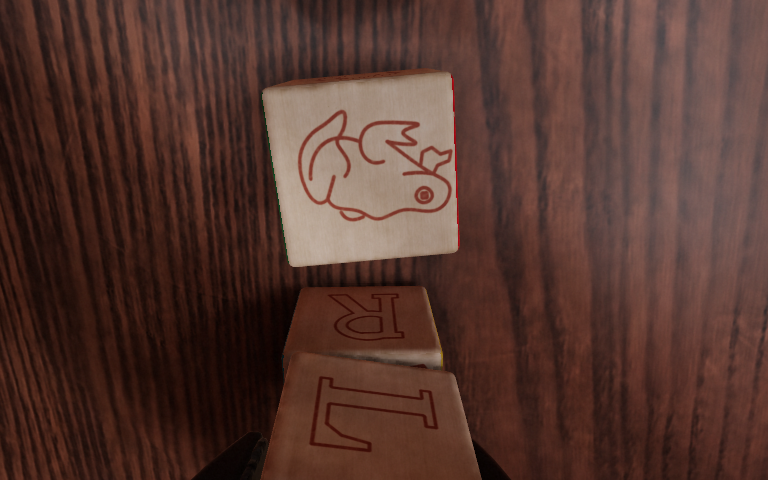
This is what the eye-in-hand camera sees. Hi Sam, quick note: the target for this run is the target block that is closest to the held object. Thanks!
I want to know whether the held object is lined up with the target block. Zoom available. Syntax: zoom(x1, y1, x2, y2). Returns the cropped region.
zoom(200, 140, 540, 480)
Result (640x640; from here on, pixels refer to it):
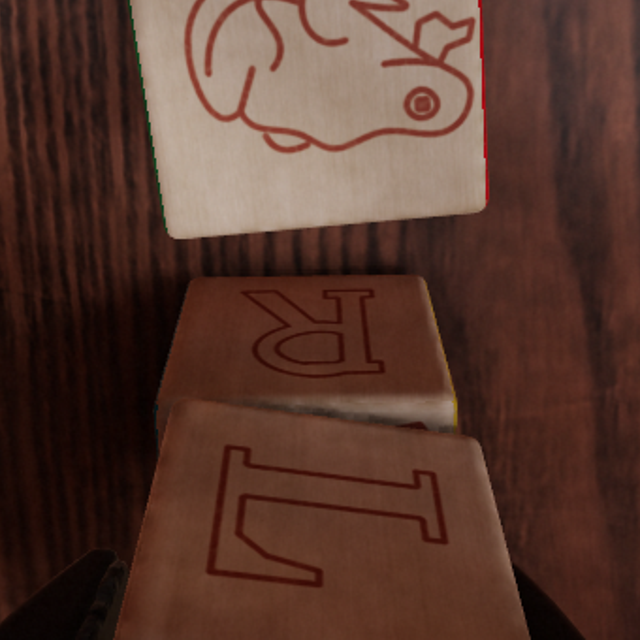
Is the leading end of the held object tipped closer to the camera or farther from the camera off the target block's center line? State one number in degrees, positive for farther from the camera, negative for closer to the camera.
-1.6
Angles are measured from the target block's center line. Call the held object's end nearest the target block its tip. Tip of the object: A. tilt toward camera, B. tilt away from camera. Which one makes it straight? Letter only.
B
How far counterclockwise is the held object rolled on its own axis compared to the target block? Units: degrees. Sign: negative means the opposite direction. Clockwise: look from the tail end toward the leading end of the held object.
-10.1
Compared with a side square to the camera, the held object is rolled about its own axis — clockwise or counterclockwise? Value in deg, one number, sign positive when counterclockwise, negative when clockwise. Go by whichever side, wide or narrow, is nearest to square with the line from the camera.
-8.5
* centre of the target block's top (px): (307, 530)
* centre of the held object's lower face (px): (305, 534)
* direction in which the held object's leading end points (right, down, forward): [-0.03, -0.36, 0.93]
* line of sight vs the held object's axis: 41.3 deg
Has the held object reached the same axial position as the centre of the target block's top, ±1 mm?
yes
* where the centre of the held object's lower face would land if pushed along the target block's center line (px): (305, 531)
